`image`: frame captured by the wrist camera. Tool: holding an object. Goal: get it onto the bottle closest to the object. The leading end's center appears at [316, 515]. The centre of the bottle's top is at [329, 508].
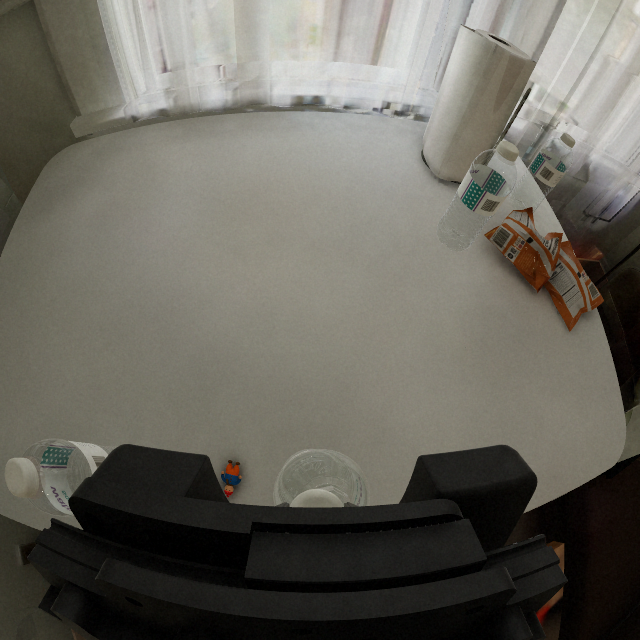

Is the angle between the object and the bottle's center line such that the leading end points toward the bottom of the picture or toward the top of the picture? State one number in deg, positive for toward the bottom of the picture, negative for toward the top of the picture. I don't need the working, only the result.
5

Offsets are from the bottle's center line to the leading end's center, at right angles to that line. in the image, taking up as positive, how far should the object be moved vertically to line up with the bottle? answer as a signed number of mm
+2.8 mm

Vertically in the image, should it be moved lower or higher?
Higher

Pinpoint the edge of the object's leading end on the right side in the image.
[345, 514]

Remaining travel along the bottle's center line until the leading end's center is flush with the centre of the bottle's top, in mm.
Hard to tell from nearly end-on: probably 0 to 17 mm. A look from the side would help.

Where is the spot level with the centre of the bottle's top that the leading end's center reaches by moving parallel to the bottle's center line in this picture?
[316, 513]
